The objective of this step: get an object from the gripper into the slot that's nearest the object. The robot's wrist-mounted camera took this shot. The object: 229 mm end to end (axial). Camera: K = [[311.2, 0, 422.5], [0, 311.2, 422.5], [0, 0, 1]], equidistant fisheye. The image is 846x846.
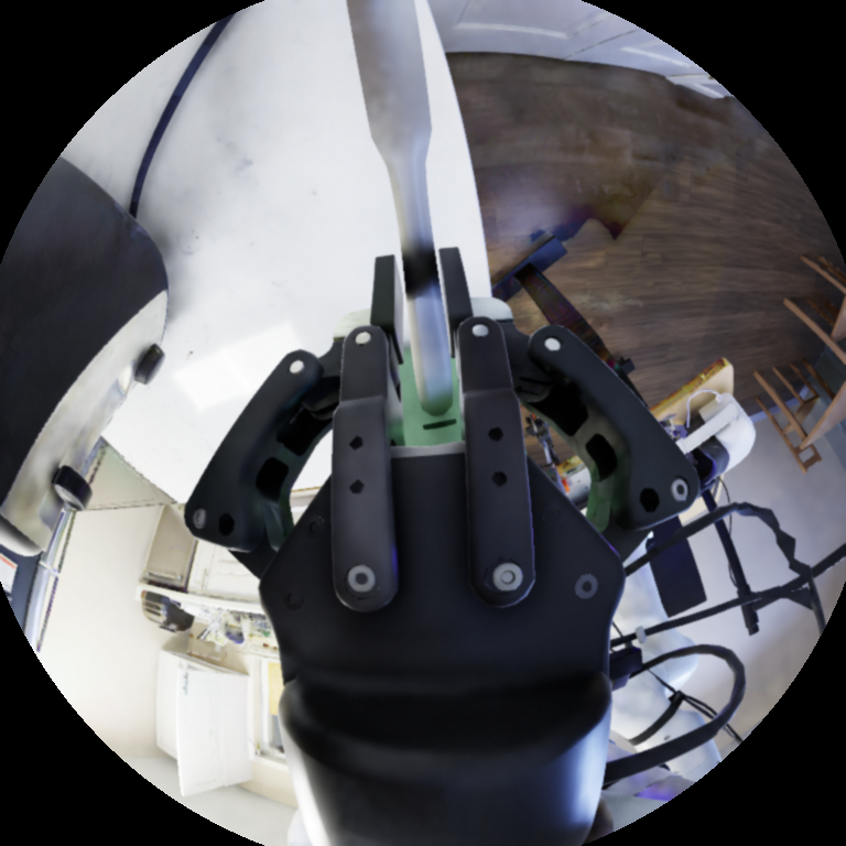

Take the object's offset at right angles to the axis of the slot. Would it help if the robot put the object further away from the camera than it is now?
No
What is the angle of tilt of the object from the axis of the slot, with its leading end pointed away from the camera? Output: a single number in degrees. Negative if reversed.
1
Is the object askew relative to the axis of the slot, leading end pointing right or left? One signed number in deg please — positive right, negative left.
-6
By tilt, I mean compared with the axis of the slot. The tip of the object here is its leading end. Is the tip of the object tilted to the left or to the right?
The tip is tilted to the left.
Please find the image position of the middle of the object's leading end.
(437, 414)
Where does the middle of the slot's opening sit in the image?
(439, 424)
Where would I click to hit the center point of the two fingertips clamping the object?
(420, 271)
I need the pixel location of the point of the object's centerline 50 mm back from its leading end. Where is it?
(428, 334)
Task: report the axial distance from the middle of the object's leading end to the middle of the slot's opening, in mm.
2.3 mm
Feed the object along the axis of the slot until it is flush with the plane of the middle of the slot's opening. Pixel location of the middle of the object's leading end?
(438, 417)
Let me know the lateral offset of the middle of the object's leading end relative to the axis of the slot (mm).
5.5 mm
